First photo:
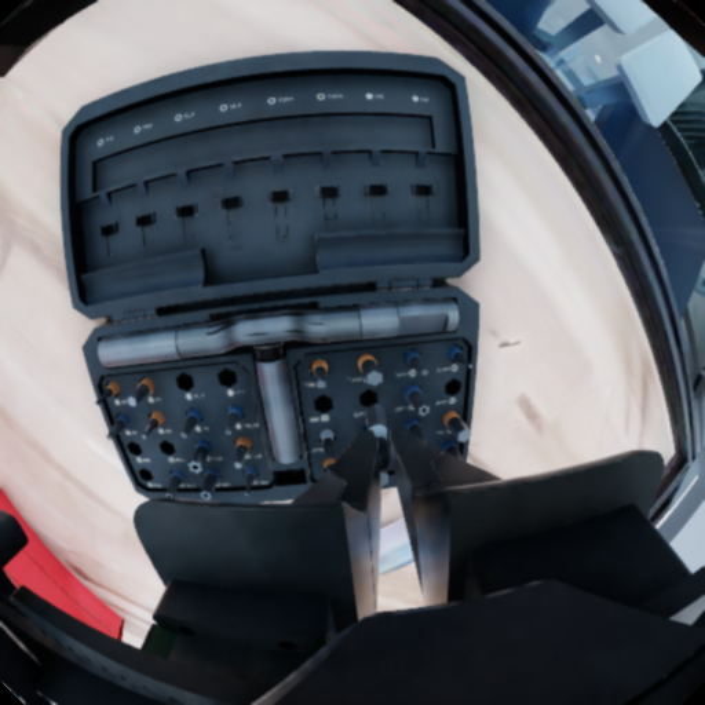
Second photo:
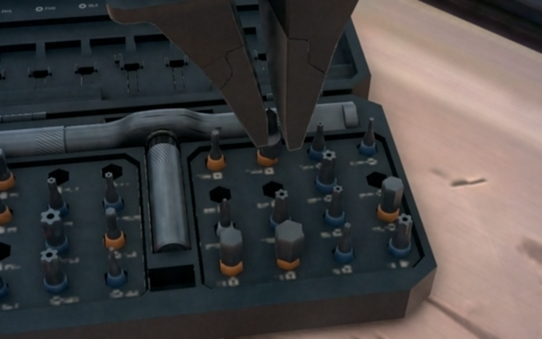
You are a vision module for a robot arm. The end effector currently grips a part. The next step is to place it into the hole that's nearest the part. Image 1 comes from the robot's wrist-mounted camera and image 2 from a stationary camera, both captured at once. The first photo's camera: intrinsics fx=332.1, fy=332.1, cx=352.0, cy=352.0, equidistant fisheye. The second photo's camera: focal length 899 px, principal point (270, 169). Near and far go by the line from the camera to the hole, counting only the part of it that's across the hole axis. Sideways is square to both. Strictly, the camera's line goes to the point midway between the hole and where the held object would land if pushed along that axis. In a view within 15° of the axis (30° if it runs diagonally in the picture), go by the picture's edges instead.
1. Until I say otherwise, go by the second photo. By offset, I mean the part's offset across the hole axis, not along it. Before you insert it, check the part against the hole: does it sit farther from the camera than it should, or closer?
Farther
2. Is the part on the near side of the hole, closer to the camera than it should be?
No
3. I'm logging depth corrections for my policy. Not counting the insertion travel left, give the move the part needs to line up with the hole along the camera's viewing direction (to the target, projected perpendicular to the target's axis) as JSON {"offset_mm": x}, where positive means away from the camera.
{"offset_mm": -3.0}
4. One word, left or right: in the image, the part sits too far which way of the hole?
left
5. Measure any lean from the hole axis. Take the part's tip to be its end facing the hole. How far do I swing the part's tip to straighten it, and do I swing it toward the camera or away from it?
16°, toward the camera
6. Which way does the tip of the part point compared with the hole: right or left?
Right
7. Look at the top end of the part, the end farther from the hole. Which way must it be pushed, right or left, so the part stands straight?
Right
